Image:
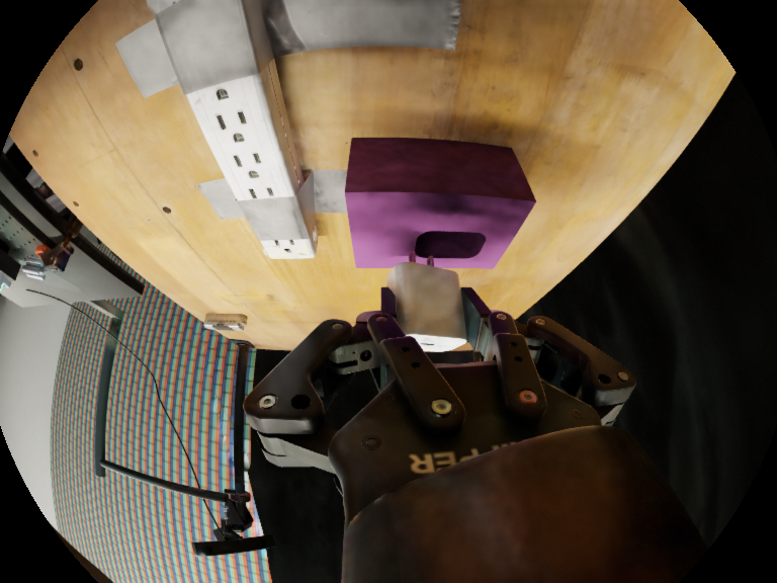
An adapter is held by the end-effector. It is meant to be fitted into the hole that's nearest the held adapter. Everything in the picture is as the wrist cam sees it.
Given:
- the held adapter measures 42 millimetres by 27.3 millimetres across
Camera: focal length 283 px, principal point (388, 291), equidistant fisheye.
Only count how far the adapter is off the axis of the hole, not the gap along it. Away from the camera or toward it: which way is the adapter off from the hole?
toward
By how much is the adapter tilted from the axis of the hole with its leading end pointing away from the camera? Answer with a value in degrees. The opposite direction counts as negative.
1.4
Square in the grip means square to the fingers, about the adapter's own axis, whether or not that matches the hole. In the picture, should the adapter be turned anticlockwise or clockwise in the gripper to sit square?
anticlockwise
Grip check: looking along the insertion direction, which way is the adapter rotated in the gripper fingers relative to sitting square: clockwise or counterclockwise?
Clockwise
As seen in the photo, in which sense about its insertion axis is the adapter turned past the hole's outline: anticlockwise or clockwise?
clockwise
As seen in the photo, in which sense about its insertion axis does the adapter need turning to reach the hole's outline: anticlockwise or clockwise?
anticlockwise
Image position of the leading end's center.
(420, 254)
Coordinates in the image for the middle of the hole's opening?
(450, 245)
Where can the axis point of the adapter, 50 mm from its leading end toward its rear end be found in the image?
(426, 331)
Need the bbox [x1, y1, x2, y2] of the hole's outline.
[414, 231, 485, 258]
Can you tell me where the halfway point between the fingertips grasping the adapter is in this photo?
(425, 301)
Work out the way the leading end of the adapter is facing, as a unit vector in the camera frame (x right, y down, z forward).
[-0.01, -0.89, 0.45]
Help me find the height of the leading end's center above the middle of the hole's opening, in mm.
8.2 mm
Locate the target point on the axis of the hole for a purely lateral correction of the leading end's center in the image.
(451, 256)
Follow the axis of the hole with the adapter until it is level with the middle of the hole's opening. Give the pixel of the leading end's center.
(419, 244)
